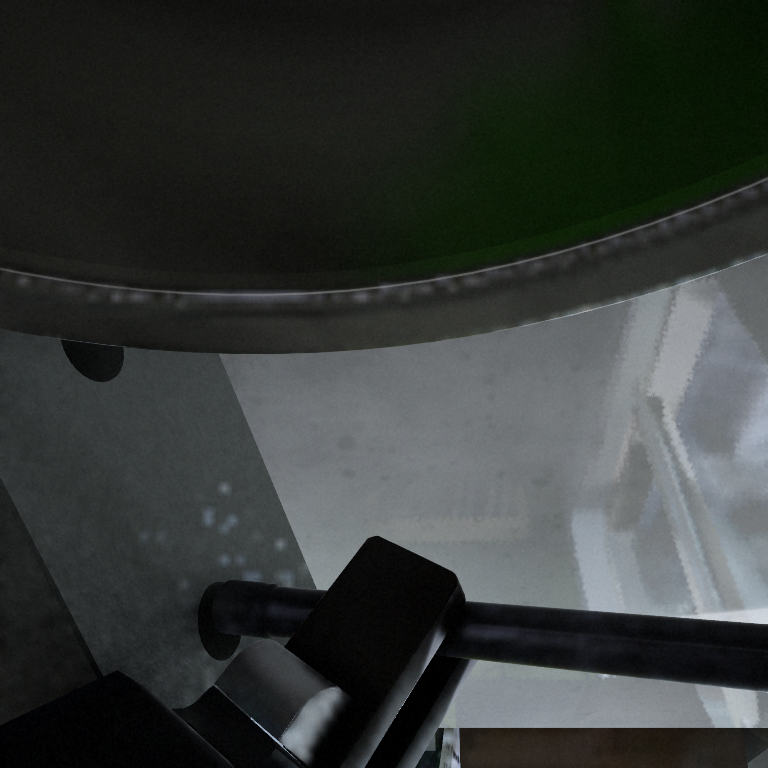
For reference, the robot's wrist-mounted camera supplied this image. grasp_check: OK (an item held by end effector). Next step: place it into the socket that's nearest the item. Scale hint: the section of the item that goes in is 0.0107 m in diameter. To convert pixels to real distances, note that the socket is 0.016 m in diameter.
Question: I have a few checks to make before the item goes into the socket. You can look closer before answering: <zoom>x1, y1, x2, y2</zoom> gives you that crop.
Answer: <zoom>120, 510, 320, 710</zoom>
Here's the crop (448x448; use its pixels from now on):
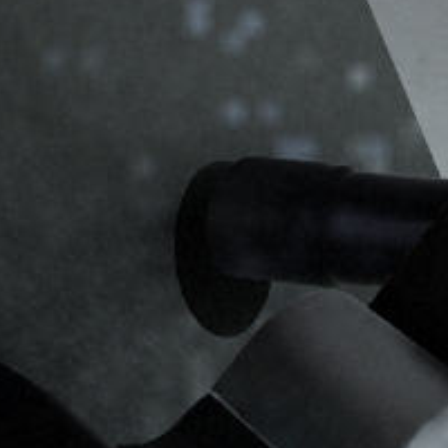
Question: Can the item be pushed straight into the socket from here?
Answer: Not yet. Swing the item's tail end 13 degrees toward the top of the picture, pivoting on its leading end. Move the item 0.3 cm toward the bottom of the picture. Then guide it straight in.
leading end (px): (239, 214)
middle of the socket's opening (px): (226, 246)
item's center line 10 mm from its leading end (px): (330, 224)
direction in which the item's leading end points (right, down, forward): [-0.93, 0.04, 0.37]
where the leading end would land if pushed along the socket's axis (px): (214, 219)
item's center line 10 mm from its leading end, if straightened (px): (330, 197)
